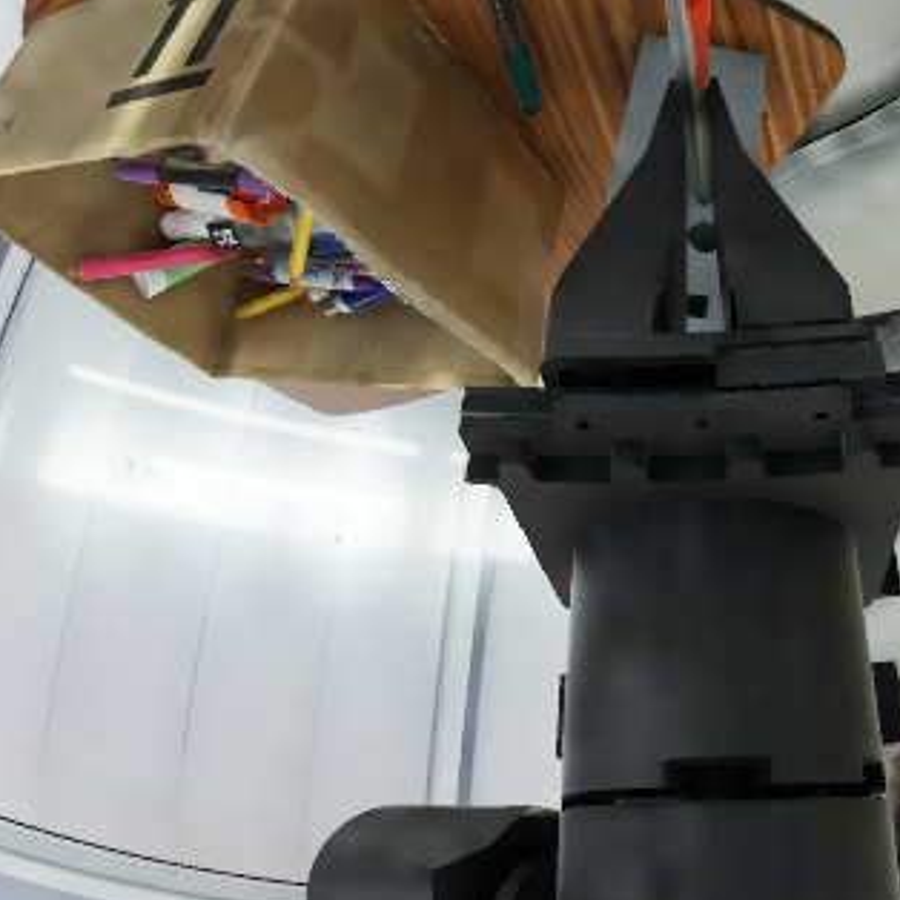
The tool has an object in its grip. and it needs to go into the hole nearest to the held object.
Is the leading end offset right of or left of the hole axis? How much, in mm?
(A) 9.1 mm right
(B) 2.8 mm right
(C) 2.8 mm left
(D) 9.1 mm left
C
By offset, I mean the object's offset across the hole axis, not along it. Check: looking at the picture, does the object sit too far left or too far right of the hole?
Too far left
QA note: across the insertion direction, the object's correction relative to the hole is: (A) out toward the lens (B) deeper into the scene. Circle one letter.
A
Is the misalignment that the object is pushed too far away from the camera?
Yes
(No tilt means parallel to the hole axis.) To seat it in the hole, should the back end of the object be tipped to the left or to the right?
right
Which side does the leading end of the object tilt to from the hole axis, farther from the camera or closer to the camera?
farther
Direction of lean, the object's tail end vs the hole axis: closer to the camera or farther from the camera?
closer
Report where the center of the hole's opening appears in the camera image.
[705, 237]
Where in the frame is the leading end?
[704, 204]
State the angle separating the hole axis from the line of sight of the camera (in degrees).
30
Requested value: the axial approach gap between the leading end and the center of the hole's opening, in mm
6.7
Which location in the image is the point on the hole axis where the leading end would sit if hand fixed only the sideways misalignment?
[708, 227]
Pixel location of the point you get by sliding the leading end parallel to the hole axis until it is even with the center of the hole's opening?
[702, 215]
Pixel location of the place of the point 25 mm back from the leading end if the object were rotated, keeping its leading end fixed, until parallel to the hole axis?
[715, 163]
